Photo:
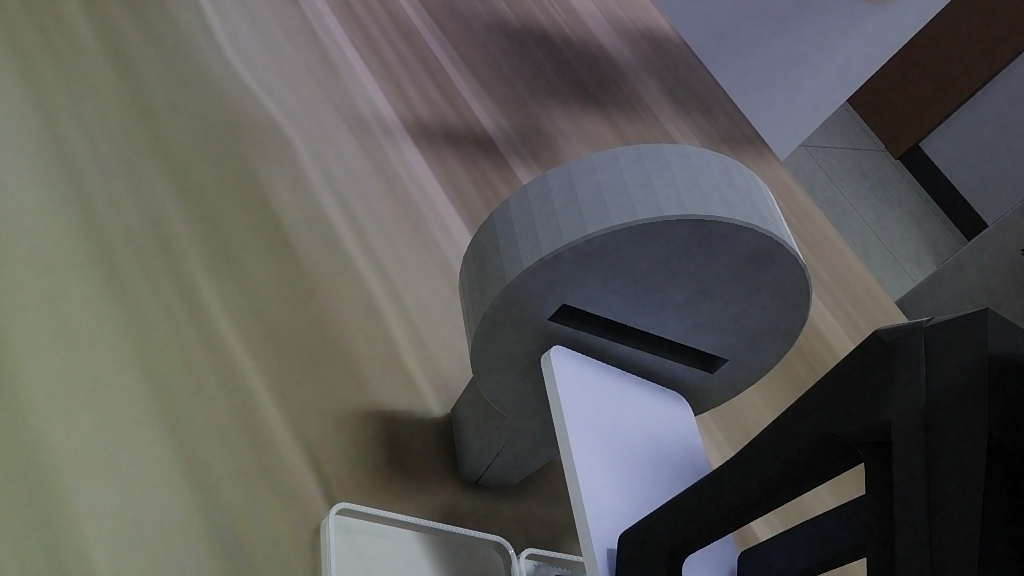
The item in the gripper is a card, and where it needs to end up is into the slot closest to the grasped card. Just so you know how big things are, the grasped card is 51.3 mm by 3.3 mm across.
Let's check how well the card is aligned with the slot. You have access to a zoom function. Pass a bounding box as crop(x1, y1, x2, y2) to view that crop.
crop(440, 196, 820, 576)
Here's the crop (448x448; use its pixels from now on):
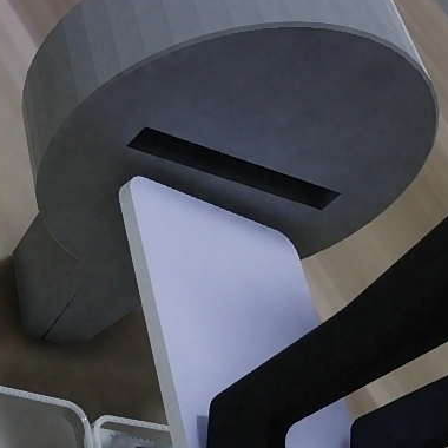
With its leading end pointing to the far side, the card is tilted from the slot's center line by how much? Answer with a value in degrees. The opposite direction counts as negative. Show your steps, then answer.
Leading end at (208, 209)
30 mm back along its center line: (243, 335)
If it were straight, that would be at (243, 332)
The difference has a component of 2.9 px to the far side
At about 2.5 px/mm, that's 2.9 / 2.5 = 1.2 mm
Its back end leans asin(1.2 / 30) = 2° that way, so its leading end points to the near side
Answer: -2
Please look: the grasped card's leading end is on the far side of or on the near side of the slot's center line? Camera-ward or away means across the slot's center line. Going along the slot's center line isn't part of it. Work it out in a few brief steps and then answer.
Leading end at (208, 209), slot at (239, 171)
Gap along the axis ≈ 3.6 mm
Pushed straight in, it lands at (204, 195)
Its miss has a component of 14.4 px to the far side
Scale that way ≈ 2.77 px/mm
Offset = 14.4 / 2.77 = 5.2 mm
Answer: far side
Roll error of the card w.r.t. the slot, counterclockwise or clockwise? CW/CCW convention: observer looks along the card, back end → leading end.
clockwise
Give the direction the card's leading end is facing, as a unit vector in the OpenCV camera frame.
[-0.16, -0.77, 0.62]
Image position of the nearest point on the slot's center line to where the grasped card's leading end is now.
(243, 184)
